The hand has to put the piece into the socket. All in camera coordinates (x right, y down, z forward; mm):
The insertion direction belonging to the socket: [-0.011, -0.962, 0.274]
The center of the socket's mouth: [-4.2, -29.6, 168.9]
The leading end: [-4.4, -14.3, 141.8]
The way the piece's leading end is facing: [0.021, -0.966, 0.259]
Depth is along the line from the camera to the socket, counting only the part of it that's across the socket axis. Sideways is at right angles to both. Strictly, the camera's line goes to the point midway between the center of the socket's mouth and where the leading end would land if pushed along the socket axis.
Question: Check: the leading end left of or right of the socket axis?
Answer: left

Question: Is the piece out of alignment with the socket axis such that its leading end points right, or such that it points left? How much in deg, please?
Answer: 2° right

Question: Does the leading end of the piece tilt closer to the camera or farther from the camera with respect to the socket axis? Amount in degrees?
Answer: 1° closer

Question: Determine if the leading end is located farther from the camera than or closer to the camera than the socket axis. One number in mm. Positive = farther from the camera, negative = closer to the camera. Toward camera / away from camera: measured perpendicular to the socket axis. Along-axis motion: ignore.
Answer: -21.8
